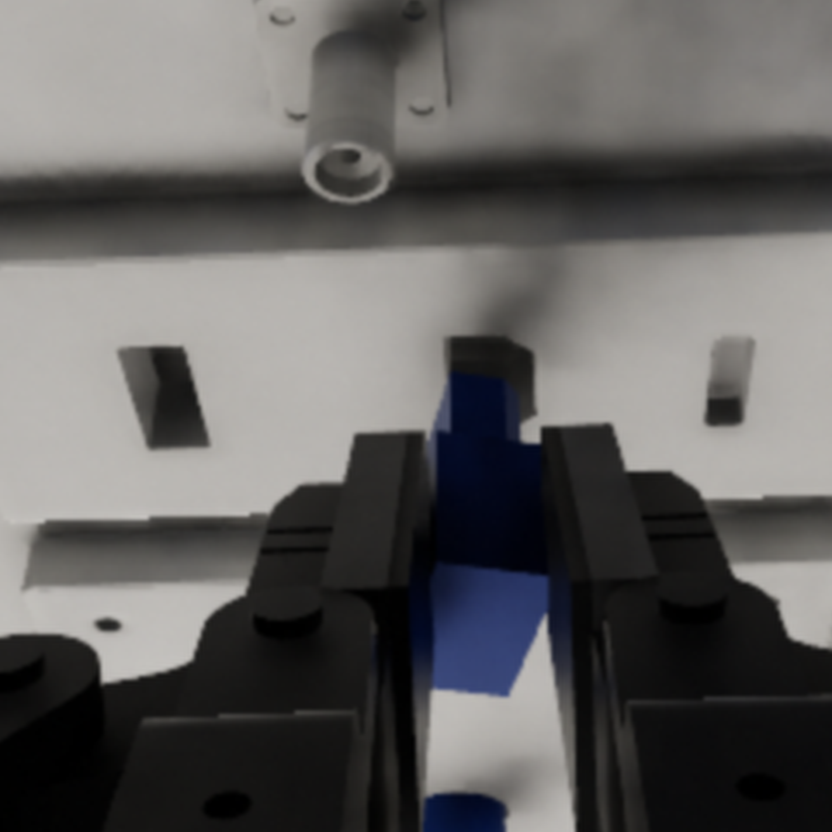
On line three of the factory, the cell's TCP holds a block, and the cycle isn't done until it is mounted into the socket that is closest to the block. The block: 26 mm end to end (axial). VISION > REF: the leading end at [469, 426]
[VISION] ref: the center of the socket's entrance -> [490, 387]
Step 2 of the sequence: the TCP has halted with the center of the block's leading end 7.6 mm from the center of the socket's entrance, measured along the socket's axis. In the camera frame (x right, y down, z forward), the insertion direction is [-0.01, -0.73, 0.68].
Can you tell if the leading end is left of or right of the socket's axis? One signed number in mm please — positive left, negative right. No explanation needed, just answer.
2.5
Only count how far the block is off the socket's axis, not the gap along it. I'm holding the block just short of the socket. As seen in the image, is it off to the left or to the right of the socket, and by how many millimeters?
To the left, 2.5 mm
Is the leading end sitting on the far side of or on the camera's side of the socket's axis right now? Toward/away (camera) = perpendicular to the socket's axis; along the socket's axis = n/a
camera's side
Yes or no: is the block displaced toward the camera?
Yes
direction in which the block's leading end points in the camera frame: [-0.02, -0.67, 0.74]
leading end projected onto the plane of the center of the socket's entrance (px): [468, 370]
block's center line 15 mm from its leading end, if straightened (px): [471, 546]
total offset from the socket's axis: 4.0 mm
